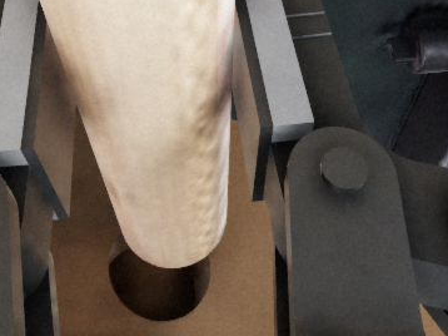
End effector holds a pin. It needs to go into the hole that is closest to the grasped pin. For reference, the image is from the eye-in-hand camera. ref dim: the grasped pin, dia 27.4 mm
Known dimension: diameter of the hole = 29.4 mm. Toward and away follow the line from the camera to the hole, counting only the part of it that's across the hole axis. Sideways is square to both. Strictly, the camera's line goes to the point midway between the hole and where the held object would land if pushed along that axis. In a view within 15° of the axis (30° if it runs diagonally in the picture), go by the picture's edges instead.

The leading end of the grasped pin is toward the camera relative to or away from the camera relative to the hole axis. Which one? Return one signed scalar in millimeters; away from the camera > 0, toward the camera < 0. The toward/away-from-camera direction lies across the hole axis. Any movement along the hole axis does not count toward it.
3.6
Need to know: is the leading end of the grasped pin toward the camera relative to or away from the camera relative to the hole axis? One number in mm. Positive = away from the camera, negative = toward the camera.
3.6
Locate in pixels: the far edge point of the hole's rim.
[179, 221]
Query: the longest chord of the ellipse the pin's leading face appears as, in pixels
106 px
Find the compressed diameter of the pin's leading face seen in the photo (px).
103 px
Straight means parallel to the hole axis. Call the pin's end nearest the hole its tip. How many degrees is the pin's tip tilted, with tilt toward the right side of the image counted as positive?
11°
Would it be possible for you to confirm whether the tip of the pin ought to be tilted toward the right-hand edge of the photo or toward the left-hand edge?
It ought to be tilted toward the left-hand edge.
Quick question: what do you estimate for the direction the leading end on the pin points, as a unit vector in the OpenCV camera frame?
[0.05, 0.62, 0.78]
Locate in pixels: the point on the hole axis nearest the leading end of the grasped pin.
[175, 230]
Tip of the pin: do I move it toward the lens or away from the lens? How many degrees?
Toward the lens, 8°
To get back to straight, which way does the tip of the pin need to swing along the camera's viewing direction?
Toward the camera
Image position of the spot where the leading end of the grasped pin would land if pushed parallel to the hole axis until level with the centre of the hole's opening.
[158, 251]
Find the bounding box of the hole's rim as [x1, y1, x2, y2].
[108, 216, 210, 321]
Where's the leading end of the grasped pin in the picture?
[173, 215]
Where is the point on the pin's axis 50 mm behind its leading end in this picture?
[158, 116]
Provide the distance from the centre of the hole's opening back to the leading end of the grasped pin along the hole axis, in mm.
24.4 mm
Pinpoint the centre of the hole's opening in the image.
[160, 265]
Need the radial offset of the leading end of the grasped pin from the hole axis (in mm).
4.2 mm
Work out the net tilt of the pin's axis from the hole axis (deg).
14°
